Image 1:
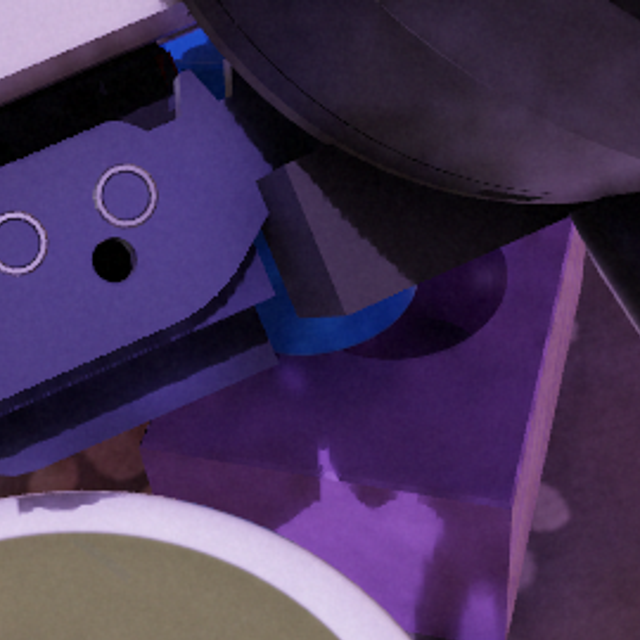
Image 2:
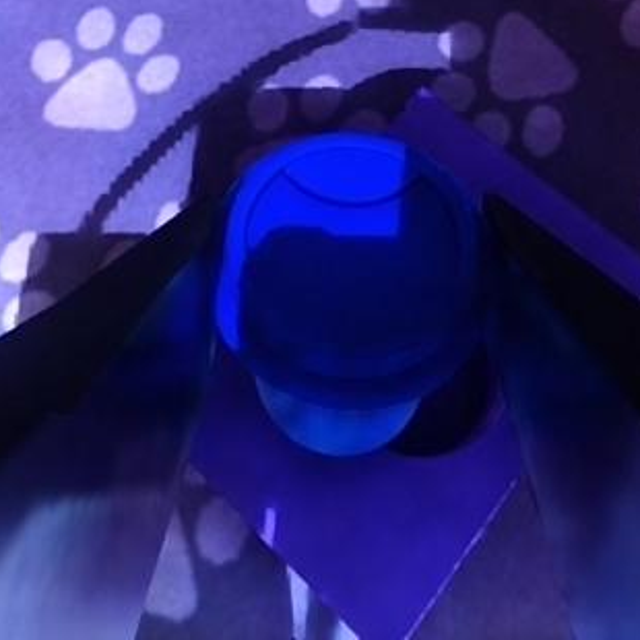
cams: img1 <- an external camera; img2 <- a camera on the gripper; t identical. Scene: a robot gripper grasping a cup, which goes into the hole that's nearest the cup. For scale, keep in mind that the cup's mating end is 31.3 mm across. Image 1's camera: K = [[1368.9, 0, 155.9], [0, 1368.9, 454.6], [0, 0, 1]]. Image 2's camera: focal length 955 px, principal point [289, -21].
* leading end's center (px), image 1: [324, 304]
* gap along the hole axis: 5 mm
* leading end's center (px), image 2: [338, 369]
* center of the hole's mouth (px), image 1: [395, 276]
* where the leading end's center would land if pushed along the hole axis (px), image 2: [338, 372]
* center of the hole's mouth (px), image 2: [418, 348]
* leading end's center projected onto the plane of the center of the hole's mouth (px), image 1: [326, 328]
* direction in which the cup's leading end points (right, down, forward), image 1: [0.25, 0.76, 0.60]
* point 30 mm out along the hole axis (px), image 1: [387, 121]
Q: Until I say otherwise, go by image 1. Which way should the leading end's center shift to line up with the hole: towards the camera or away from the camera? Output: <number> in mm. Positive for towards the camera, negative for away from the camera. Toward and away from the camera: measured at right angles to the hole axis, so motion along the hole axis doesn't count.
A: -9
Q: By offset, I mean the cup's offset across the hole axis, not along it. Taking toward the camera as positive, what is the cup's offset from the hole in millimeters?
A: 9 mm
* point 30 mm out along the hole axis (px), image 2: [438, 322]
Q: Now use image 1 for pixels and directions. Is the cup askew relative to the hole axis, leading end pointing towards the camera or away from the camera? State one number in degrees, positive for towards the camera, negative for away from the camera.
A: 14.5
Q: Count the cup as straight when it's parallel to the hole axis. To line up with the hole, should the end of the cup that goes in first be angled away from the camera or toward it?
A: away
